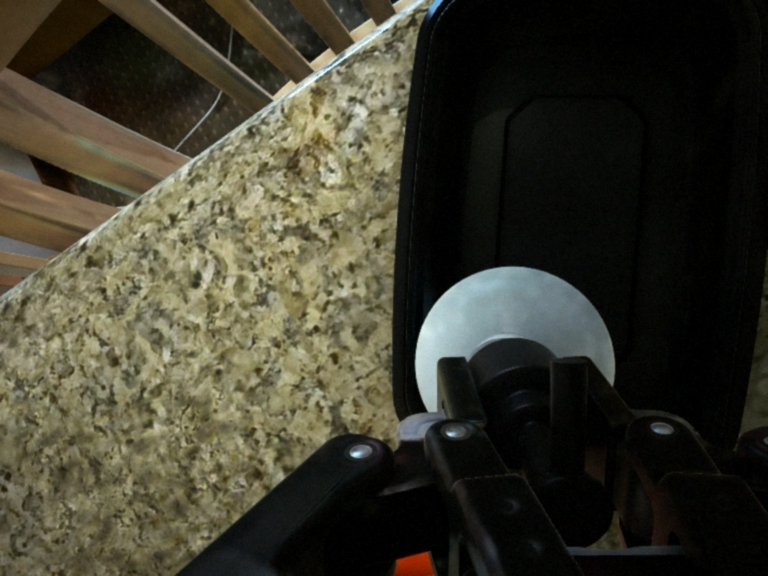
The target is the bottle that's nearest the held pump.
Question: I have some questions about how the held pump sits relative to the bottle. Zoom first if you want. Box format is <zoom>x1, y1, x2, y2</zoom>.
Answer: <zoom>360, 306, 630, 576</zoom>
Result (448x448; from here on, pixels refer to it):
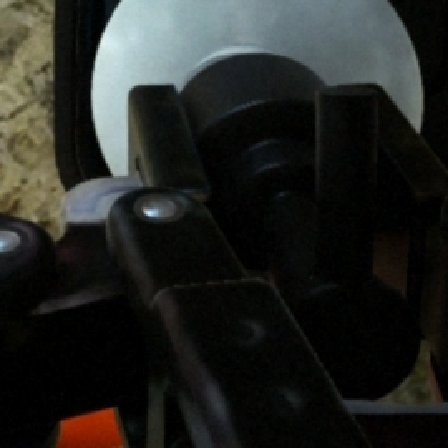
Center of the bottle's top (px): x=239, y=123
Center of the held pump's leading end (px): x=252, y=132
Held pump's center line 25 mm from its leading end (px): x=287, y=211
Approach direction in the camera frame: [0.24, 0.00, 0.97]
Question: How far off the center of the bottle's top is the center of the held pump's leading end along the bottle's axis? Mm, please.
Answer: Hard to tell when looking along the axis: roughly 3 to 22 mm. A side view would help.
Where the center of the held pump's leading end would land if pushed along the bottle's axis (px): x=256, y=121
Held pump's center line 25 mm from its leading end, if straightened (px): x=243, y=159
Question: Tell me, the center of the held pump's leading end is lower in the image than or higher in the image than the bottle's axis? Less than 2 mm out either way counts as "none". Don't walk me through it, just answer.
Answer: none
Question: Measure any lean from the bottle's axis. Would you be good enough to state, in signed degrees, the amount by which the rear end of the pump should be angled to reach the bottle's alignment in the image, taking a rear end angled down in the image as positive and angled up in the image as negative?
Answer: -16.6°
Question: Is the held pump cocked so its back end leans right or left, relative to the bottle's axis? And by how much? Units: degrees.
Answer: 13.5 degrees right
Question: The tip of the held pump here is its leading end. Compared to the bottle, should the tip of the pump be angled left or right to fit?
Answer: Right.
